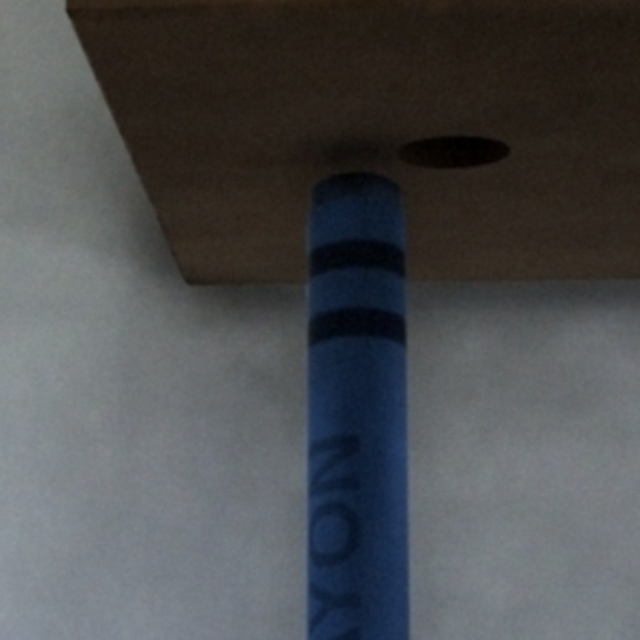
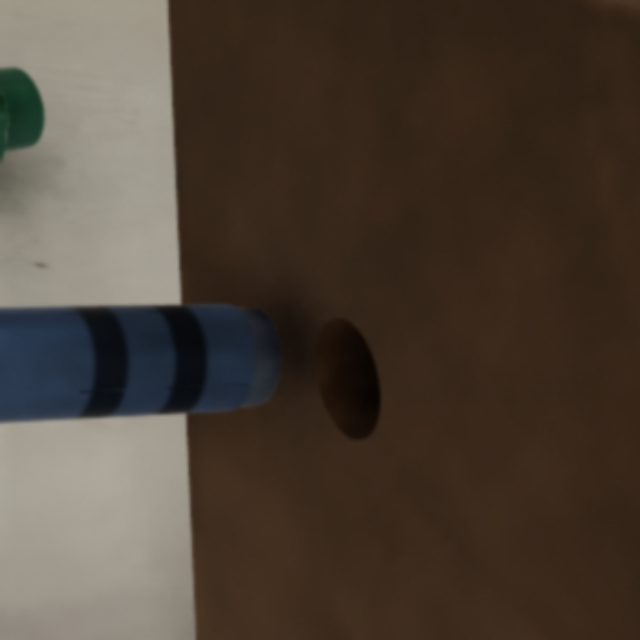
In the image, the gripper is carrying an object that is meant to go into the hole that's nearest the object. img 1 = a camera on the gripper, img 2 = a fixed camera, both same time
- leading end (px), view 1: (355, 188)
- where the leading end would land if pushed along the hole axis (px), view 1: (356, 154)
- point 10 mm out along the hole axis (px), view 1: (451, 273)
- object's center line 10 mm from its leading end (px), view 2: (128, 360)
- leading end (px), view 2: (258, 356)
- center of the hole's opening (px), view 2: (347, 379)
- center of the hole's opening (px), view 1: (452, 152)

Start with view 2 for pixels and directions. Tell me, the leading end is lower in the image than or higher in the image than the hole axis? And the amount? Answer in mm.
3.0 mm higher

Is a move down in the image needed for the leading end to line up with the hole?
yes

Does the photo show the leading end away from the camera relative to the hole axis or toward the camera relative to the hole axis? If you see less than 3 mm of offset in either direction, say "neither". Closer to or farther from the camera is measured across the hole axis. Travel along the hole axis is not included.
away
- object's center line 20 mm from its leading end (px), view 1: (356, 420)
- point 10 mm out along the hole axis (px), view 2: (216, 406)
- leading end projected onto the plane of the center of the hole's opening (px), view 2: (294, 349)

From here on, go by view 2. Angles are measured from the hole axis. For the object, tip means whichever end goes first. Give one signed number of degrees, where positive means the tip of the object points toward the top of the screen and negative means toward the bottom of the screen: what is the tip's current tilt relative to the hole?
-9

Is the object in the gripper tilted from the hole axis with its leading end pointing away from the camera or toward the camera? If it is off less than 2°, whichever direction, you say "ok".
away
